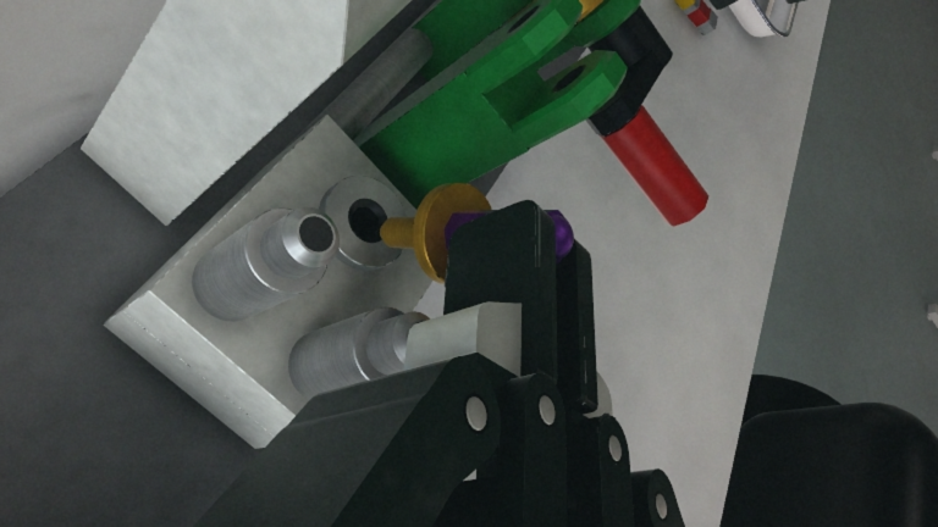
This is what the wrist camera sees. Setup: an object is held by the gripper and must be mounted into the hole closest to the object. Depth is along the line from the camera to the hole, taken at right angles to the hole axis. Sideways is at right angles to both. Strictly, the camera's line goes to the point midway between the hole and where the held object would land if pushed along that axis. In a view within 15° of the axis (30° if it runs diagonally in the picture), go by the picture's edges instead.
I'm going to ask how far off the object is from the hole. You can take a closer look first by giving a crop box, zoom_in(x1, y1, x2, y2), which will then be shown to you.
zoom_in(330, 160, 480, 310)
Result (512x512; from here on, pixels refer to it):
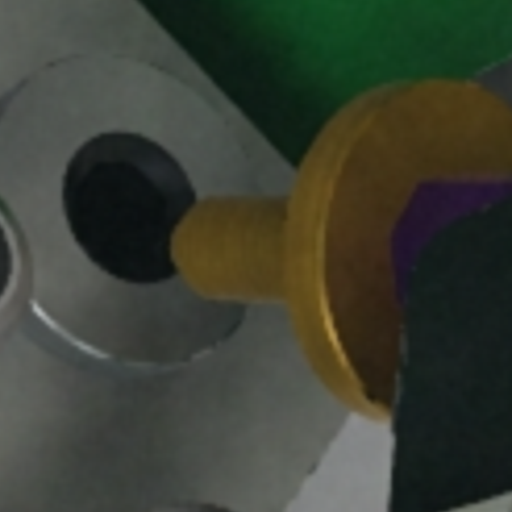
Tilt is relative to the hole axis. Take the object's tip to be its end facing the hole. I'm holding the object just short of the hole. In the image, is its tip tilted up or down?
Up
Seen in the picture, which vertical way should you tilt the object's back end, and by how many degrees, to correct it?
Up, 17°
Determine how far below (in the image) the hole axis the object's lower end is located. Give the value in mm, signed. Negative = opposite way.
+4.9
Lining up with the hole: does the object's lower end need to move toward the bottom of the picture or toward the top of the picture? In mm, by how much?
4.9 mm up
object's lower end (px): (193, 246)
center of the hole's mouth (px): (132, 207)
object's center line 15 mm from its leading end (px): (324, 251)
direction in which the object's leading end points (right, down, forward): [-0.71, -0.05, 0.70]
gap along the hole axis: 7.4 mm
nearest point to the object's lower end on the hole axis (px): (183, 179)
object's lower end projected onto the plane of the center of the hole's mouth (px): (143, 272)
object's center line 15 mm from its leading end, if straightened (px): (307, 189)
